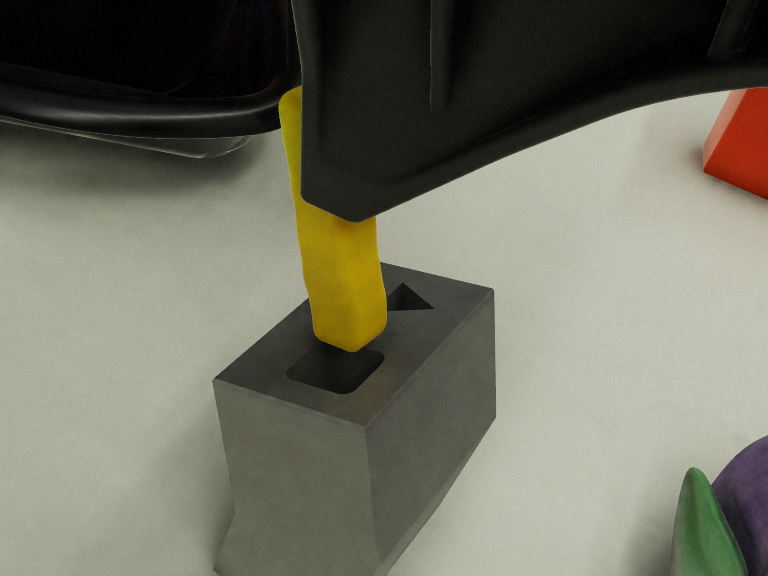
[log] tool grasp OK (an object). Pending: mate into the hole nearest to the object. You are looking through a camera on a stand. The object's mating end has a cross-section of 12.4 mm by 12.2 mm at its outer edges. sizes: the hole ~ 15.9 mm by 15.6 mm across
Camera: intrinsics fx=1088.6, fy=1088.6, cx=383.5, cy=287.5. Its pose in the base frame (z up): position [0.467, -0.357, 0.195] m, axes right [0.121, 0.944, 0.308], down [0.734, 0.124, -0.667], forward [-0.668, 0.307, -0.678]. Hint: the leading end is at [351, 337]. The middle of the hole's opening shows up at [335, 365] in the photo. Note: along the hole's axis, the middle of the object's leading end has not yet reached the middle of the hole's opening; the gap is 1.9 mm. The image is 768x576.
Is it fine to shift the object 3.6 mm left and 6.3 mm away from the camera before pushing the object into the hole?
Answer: Not yet. That move goes the wrong way. Turn the object 7.3° counterclockwise, as seen from its back end. Shift the object 3.6 mm left and 6.3 mm towards the camera. Then slide it straight in.
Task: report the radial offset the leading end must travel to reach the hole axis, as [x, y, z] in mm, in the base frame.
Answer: [6.0, -4.1, 0.5]
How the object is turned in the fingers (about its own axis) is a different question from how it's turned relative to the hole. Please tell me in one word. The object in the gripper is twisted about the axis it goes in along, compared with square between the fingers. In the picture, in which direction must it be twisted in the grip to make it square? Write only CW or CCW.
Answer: CCW
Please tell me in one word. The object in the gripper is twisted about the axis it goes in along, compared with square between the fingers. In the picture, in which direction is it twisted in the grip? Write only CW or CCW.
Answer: CW
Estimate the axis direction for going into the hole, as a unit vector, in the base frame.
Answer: [0.29, 0.33, -0.90]
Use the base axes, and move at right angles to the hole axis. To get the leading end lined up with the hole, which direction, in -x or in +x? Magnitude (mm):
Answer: +x, 6.0 mm
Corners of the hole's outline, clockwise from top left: [280, 376], [324, 336], [390, 354], [348, 397]
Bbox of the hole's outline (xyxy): [280, 336, 390, 397]
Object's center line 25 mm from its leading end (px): [337, 228]
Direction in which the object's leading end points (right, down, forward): [0.08, 0.85, 0.52]
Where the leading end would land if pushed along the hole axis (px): [351, 345]
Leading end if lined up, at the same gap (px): [335, 357]
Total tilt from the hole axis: 1.2°
